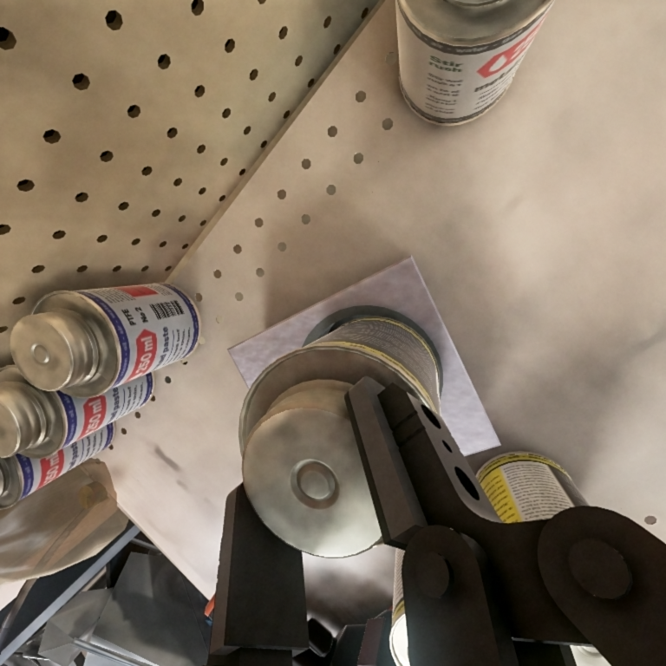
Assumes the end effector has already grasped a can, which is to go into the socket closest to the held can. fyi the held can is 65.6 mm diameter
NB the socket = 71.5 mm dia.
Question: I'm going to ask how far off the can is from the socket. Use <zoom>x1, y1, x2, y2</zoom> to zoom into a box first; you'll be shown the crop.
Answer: <zoom>200, 190, 590, 580</zoom>
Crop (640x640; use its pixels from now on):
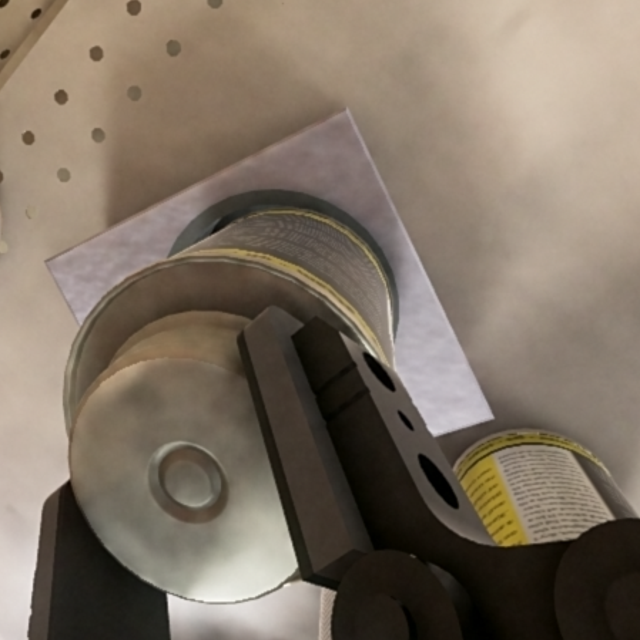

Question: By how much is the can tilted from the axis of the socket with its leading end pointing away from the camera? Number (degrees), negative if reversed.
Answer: 2

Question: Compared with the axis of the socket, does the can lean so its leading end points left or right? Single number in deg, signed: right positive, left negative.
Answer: 4

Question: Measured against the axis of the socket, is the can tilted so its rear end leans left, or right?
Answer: Left

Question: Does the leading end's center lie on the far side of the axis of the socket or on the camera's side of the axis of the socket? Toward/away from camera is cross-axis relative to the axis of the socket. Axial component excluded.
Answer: Camera's side

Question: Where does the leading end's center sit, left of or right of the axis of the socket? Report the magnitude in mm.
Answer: Right, 4.1 mm

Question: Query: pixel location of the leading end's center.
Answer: (286, 307)

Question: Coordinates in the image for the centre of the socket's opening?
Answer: (273, 308)

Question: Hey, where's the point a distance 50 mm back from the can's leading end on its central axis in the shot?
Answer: (253, 366)

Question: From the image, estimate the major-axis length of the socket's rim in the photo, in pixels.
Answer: 213 px

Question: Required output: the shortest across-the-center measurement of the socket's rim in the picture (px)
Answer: 196 px

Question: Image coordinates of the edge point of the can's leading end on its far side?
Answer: (255, 394)

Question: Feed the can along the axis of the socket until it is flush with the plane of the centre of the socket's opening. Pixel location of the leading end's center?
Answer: (289, 299)
